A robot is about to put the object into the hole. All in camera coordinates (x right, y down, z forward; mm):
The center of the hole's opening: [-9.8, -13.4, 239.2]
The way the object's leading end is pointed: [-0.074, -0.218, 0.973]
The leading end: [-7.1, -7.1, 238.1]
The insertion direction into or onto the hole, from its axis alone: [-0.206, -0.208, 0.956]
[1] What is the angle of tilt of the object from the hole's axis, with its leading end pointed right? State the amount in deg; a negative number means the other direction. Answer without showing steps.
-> 8
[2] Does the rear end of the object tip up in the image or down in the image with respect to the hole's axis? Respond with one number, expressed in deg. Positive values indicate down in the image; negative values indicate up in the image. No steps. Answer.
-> 0
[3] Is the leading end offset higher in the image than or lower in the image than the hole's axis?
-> lower
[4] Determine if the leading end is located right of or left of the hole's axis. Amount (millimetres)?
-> 2 mm right
